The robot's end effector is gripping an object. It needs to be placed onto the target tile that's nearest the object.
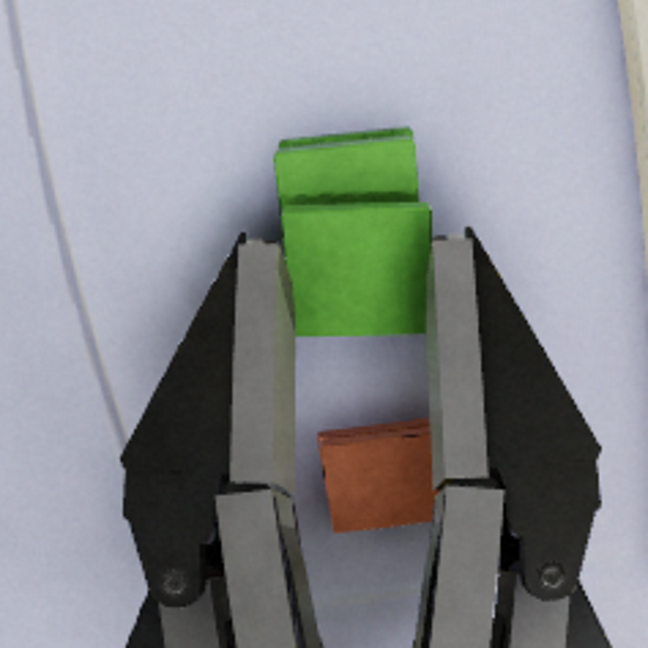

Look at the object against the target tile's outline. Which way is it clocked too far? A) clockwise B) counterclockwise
A

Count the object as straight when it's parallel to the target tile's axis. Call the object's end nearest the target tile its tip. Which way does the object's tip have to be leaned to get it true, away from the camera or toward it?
Away

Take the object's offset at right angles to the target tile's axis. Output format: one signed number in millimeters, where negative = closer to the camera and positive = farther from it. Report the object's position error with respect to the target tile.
9
